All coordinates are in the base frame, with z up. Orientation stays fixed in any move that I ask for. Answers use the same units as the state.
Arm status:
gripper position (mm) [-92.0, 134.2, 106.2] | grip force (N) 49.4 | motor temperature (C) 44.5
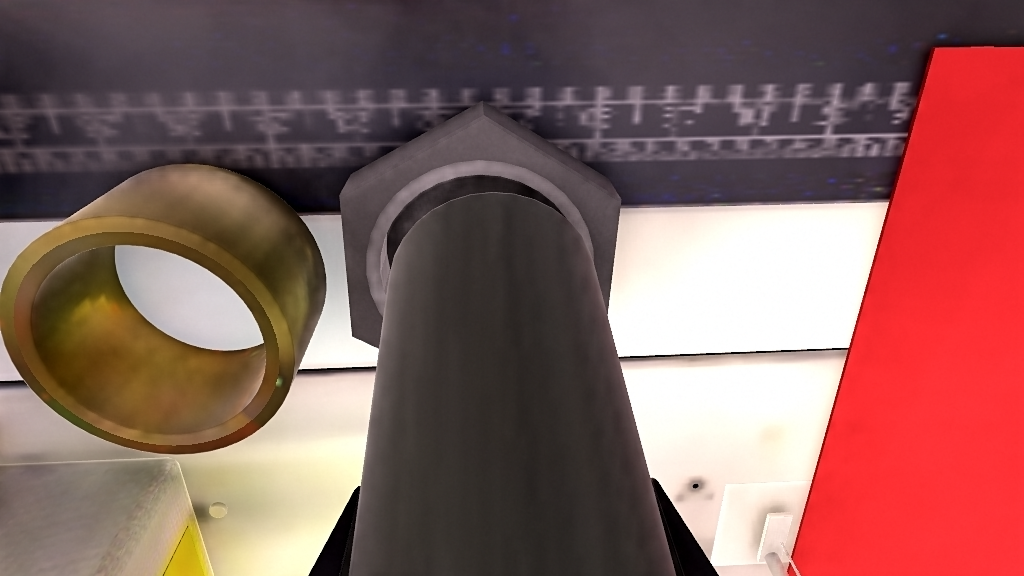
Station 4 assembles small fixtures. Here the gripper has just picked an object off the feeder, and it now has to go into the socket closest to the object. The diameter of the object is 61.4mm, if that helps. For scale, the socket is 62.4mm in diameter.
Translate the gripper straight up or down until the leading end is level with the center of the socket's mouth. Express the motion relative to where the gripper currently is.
[0.0, 0.0, -7.2]
